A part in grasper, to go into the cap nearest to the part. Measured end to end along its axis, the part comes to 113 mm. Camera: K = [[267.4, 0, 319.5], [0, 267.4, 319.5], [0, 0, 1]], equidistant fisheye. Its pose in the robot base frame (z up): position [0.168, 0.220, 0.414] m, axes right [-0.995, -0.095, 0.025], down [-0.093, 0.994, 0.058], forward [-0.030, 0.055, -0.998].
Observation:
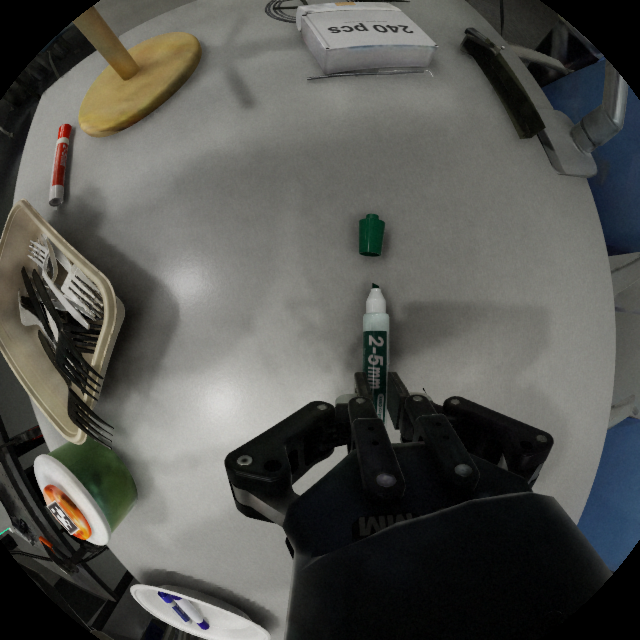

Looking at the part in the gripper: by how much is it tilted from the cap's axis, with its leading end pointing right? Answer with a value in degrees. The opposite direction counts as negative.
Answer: -6
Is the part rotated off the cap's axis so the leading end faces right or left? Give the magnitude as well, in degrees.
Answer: left, 6°
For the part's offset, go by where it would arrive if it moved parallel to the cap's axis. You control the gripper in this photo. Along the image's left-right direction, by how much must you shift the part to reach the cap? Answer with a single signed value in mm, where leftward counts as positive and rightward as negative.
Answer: +4.5 mm
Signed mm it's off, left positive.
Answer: -4.5 mm
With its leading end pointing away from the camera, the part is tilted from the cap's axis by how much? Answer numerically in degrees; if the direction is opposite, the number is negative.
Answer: 10
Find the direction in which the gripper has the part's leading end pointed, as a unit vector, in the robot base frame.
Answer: [0.06, -0.98, -0.19]
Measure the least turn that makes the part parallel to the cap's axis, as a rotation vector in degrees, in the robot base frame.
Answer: [-11, 0, -4]
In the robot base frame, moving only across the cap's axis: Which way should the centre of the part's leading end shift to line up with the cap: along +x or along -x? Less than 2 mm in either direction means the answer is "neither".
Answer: +x
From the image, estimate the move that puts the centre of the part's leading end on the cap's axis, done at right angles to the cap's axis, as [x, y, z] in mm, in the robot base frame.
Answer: [4.9, 0.0, 1.0]
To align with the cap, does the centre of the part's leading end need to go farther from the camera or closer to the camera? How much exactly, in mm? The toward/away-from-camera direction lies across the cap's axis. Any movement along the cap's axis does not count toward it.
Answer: Hard to tell from this view: somewhere between 5.0 mm closer and 9.0 mm farther. I'd look again from closer, or from another side.
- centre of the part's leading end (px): [374, 282]
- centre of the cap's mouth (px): [369, 254]
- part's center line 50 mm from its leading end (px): [374, 357]
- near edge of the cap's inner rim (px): [369, 252]
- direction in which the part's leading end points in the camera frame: [0.03, -0.99, 0.14]
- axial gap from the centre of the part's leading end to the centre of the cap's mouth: 19.0 mm
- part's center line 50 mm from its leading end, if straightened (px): [366, 355]
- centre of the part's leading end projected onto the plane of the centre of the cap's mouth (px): [376, 255]
